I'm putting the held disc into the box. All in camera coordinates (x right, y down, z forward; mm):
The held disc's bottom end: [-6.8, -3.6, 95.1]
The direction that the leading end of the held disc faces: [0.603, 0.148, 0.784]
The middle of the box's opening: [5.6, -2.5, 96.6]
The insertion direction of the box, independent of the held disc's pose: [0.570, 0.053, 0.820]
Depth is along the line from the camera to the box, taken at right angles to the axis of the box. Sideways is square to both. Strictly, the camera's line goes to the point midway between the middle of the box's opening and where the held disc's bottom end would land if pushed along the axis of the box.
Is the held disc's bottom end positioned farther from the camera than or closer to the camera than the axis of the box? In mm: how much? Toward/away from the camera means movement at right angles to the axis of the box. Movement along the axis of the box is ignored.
9 mm farther

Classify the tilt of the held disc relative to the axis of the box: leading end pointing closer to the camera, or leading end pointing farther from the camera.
closer

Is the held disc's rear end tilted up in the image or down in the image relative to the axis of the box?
up
